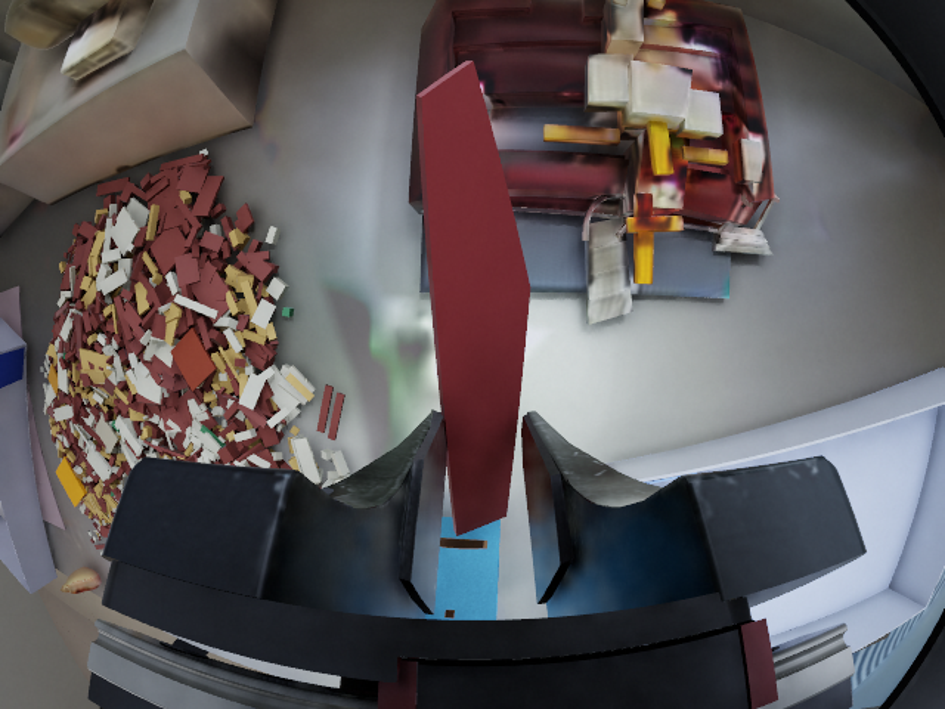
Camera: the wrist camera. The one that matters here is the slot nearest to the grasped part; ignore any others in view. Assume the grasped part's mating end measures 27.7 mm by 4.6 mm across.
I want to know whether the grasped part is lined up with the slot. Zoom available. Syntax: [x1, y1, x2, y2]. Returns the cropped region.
[380, 380, 640, 640]
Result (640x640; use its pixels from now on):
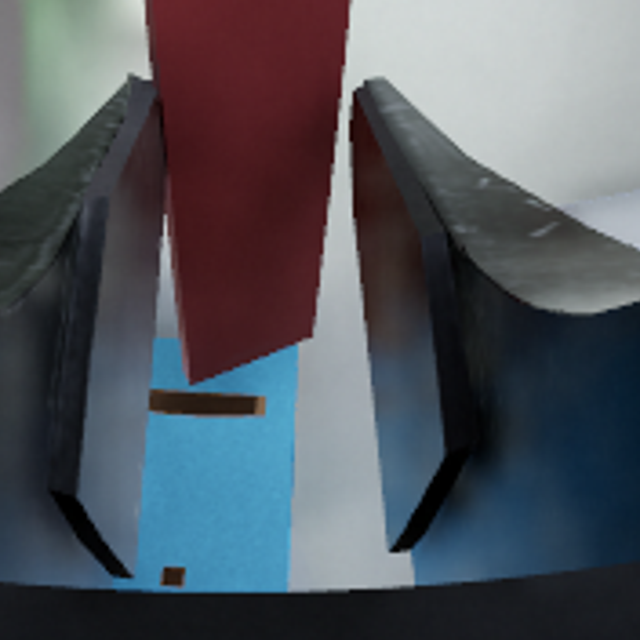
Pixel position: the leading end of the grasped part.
(249, 354)
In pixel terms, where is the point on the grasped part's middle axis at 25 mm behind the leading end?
(248, 295)
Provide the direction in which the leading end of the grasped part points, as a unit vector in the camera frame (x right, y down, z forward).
[0.02, 0.76, 0.65]
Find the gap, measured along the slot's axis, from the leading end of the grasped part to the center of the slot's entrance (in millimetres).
27.7 mm
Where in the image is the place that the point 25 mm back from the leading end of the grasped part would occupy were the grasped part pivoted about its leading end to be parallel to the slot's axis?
(249, 281)
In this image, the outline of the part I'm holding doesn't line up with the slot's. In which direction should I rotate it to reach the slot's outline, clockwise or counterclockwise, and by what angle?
Clockwise, 28°.
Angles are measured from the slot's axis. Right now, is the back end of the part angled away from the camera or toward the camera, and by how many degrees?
Toward the camera, 7 degrees
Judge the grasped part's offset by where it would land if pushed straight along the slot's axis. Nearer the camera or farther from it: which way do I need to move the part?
Farther from it.
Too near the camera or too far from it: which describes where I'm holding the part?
Too near the camera.
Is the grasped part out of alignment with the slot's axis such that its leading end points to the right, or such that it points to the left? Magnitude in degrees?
Right, 1 degree
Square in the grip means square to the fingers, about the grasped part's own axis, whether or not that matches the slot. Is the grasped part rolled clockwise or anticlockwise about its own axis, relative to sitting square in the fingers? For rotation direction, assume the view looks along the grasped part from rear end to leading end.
Anticlockwise
